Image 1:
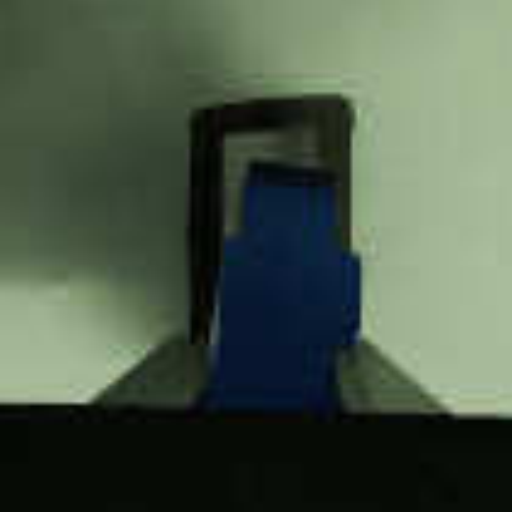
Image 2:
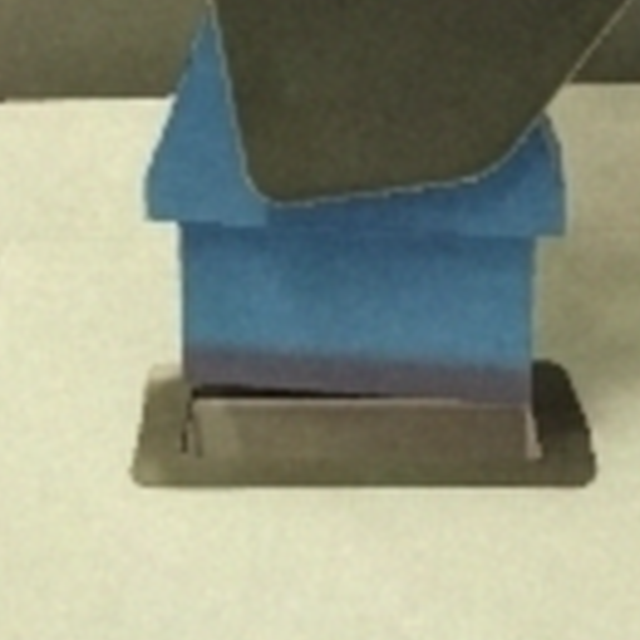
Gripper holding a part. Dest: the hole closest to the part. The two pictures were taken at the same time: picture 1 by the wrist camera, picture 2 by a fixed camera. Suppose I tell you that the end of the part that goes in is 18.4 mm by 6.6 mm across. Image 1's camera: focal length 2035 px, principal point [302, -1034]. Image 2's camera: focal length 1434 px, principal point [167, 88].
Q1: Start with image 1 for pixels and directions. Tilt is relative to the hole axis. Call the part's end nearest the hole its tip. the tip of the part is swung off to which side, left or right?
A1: right

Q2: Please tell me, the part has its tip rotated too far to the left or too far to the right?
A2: Too far to the right.

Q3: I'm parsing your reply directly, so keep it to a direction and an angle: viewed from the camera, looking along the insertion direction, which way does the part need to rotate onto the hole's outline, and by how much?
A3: counterclockwise 8°

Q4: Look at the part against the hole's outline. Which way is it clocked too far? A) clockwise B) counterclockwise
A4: A

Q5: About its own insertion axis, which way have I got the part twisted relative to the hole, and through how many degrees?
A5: Clockwise, through 8 degrees.

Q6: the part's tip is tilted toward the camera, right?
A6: no

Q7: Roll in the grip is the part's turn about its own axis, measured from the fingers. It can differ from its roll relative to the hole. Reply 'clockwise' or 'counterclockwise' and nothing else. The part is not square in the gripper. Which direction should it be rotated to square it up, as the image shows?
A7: counterclockwise

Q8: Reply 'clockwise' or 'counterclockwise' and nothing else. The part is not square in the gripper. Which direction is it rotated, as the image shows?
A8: clockwise
